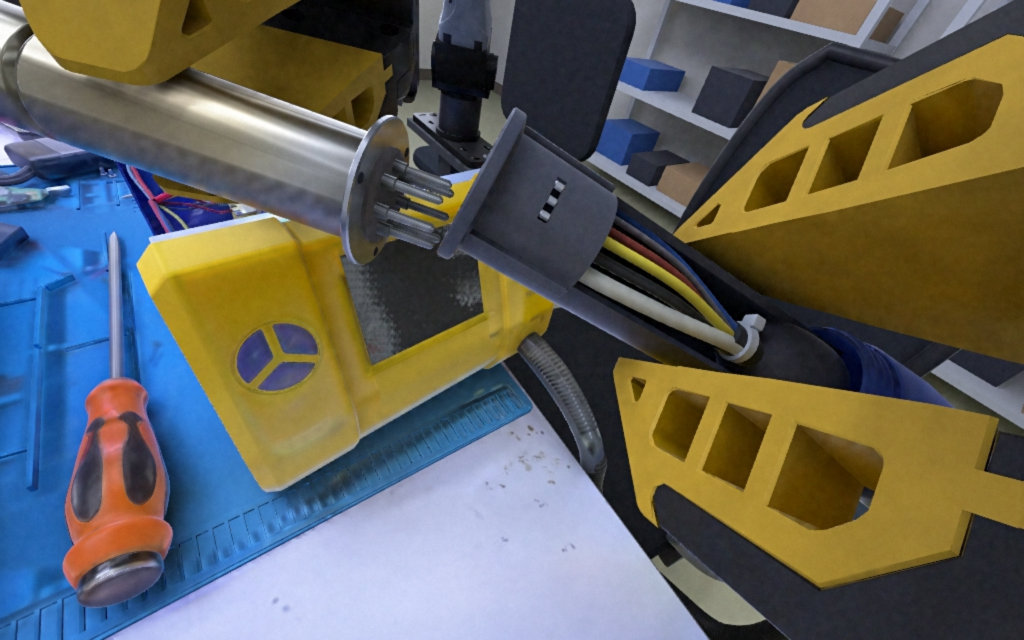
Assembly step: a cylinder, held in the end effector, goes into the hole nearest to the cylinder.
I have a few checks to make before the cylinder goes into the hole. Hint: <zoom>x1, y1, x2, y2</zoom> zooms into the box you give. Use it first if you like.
<zoom>180, 0, 600, 420</zoom>
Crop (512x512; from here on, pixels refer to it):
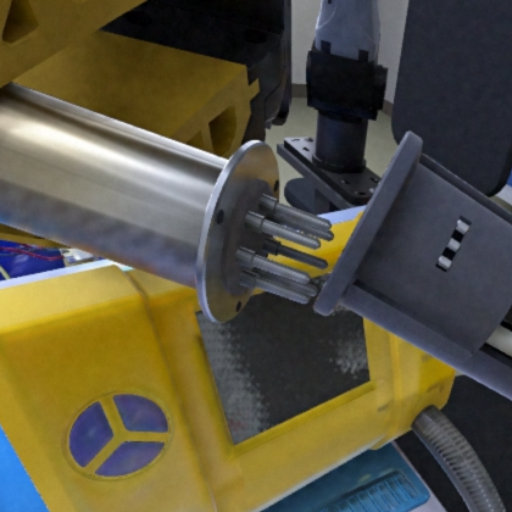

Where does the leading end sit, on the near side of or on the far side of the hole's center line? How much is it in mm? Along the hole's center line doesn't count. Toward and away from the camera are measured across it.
Hard to tell from this view: somewhere between 6 mm to the near side and 9 mm to the far side. I'd look again from closer, or from another side.

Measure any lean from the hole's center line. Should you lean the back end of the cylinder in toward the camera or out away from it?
toward

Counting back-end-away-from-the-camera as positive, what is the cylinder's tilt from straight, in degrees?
8 degrees

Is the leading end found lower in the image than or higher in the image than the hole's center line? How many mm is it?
Lower, 8 mm

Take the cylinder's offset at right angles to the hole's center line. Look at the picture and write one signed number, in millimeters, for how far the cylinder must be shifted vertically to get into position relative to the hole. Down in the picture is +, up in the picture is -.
-8 mm

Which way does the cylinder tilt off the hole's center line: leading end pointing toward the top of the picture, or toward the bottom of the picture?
Up

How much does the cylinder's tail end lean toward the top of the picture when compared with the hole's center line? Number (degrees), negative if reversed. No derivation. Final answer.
-11

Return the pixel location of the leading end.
(321, 264)

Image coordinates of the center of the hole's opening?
(357, 223)

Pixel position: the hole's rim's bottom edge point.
(325, 284)

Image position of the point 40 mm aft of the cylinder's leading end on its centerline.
(78, 179)

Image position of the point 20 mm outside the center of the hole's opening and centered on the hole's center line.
(236, 149)

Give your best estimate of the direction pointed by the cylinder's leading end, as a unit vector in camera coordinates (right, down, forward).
[0.95, 0.32, 0.06]

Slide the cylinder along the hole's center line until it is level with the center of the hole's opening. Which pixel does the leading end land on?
(332, 270)

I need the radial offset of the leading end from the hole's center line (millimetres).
9 mm
